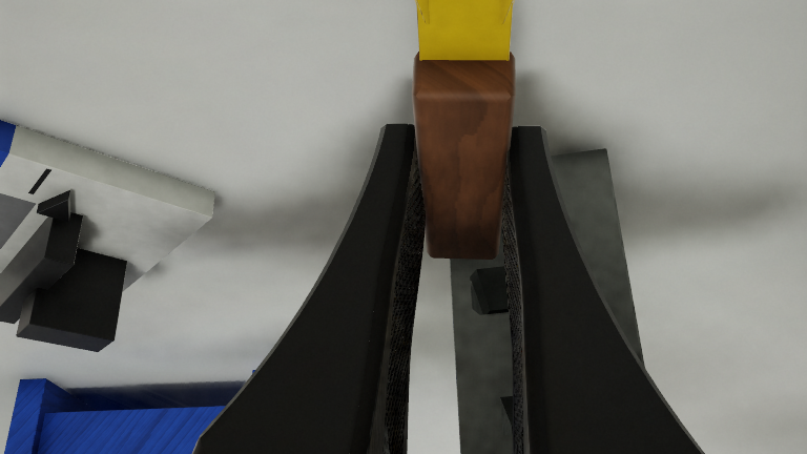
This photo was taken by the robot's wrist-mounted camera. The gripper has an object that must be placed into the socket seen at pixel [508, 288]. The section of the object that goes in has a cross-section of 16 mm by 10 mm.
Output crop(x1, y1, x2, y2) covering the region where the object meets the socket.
crop(250, 70, 570, 390)
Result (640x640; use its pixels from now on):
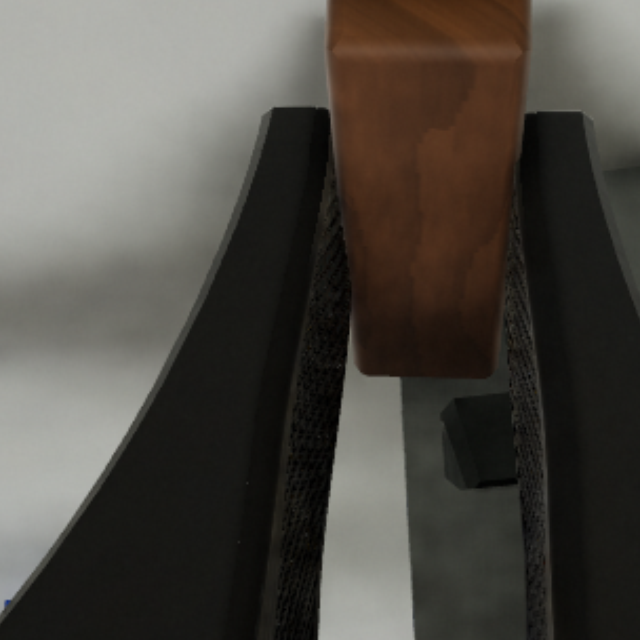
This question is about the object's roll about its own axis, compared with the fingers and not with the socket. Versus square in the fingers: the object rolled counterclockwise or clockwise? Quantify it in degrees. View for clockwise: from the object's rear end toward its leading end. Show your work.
Across its leading end, its midline runs from [355, 340] to [497, 344]
Square in the fingers, that would run from [355, 340] to [497, 344]
So it's rolled about 0°
Answer: 0°
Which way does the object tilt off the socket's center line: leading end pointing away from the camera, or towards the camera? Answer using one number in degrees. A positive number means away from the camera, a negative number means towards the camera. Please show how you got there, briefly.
If it were straight, the object would be seen about 28° from end-on
It's seen about 25° from end-on
Its rear end leans 28 - 25 = 3° towards the camera, so its leading end points away from the camera
Answer: 3
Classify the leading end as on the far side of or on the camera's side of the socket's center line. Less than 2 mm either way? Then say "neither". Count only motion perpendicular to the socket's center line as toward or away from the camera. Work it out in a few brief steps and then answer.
Leading end at [426, 342], socket at [518, 437]
Gap along the axis ≈ 10.5 mm
Pushed straight in, it lands at [439, 381]
Its miss has a component of 75.5 px away from the camera
Scale that way ≈ 7.8 px/mm
Offset = 75.5 / 7.8 = 9.7 mm
Answer: far side
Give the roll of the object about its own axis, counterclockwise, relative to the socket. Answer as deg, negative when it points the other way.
-5
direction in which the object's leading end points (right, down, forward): [0.07, 0.44, 0.89]
